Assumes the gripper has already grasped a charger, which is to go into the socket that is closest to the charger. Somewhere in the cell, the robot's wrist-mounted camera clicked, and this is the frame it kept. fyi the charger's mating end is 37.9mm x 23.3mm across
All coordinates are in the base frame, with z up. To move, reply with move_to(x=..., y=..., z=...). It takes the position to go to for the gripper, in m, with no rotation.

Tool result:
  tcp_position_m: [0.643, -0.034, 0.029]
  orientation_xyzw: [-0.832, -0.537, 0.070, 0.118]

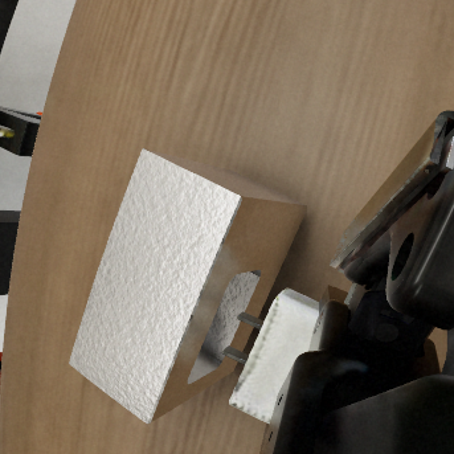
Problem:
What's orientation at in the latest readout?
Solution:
[-0.832, -0.537, 0.070, 0.118]
